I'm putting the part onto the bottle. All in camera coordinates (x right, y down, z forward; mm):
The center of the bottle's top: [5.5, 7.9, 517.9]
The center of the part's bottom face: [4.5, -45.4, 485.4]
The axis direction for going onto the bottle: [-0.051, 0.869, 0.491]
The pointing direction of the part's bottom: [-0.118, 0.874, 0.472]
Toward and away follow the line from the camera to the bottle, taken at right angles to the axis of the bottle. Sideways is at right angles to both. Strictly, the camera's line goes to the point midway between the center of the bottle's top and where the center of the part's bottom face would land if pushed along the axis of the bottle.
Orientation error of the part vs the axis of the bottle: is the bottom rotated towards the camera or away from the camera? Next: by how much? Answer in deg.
towards, 1 degree

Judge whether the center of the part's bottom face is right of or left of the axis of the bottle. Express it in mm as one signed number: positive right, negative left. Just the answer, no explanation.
-4

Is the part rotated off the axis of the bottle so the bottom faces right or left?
left

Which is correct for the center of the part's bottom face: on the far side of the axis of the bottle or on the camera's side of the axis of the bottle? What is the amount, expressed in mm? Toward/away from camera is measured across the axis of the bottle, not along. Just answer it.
camera's side, 2 mm
